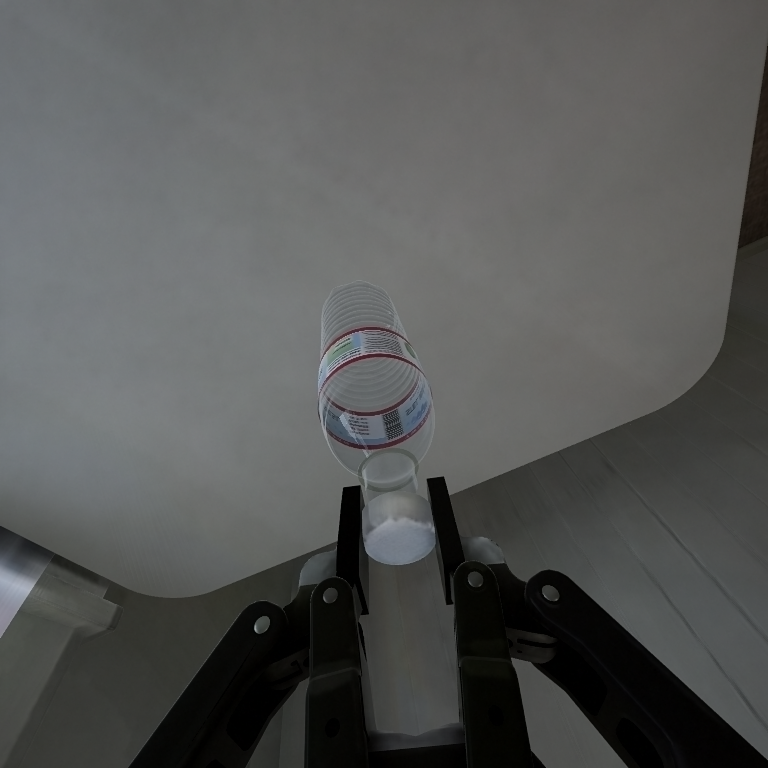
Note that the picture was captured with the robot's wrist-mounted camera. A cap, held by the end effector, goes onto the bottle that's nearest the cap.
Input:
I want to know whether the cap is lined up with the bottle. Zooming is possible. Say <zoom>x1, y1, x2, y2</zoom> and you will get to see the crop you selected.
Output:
<zoom>310, 410, 460, 560</zoom>
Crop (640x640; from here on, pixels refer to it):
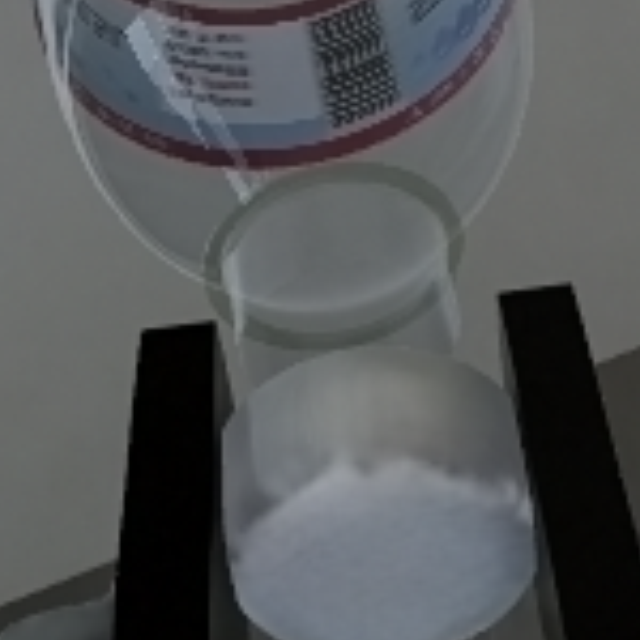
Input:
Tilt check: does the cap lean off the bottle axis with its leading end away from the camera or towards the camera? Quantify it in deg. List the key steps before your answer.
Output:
Leading end at [372, 455]
10 mm back along its center line: [382, 551]
If it were straight, that would be at [391, 556]
The difference has a component of 6.1 px towards the camera
At about 6.71 px/mm, that's 6.1 / 6.71 = 0.9 mm
Its back end leans asin(0.9 / 10) = 5° that way, so its leading end points away from the camera
Final answer: Away, 5 degrees
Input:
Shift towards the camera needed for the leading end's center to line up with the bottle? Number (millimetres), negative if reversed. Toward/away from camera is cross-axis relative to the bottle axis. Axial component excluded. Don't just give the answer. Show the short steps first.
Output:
Leading end at [372, 455], bottle at [350, 339]
Gap along the axis ≈ 14.8 mm
Pushed straight on, it lands at [346, 326]
Its miss has a component of 13.6 px towards the camera
Scale that way ≈ 6.61 px/mm
Offset = 13.6 / 6.61 = 2.1 mm
Final answer: -2.1
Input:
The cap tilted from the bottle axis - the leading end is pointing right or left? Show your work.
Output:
Leading end at [372, 455]
10 mm back along its center line: [382, 551]
If it were straight, that would be at [391, 556]
The difference has a component of 8.5 px left
At about 11.75 px/mm, that's 8.5 / 11.75 = 0.7 mm
Its back end leans asin(0.7 / 10) = 4° that way, so its leading end points right
Final answer: Right
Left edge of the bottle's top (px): [238, 362]
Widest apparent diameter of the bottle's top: 225 px
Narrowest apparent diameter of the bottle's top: 146 px
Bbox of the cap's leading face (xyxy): [216, 342, 527, 558]
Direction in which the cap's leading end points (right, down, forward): [-0.05, -0.49, 0.87]
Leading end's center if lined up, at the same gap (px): [375, 468]
